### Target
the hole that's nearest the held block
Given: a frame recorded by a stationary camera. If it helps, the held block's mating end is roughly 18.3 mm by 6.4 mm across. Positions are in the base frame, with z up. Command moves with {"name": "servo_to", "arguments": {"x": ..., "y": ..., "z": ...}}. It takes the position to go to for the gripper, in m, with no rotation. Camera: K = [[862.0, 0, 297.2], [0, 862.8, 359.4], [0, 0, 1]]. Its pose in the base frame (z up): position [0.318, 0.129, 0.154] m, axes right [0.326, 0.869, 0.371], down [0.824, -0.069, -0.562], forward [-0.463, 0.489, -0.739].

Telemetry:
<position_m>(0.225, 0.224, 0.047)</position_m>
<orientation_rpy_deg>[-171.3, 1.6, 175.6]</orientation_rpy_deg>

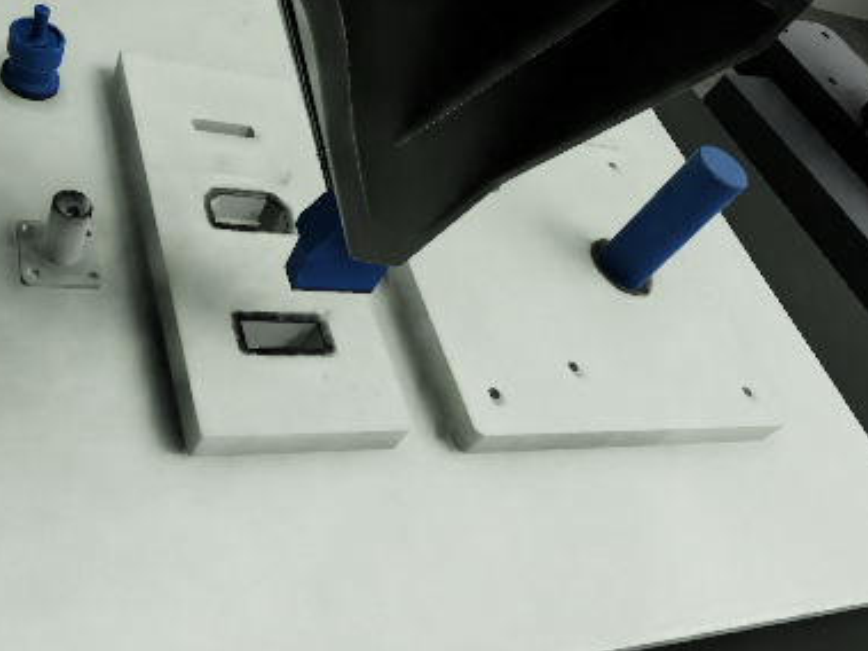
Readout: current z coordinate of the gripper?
0.047
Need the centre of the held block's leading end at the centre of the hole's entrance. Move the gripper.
{"name": "servo_to", "arguments": {"x": 0.225, "y": 0.222, "z": 0.028}}
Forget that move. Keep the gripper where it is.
{"name": "servo_to", "arguments": {"x": 0.225, "y": 0.224, "z": 0.047}}
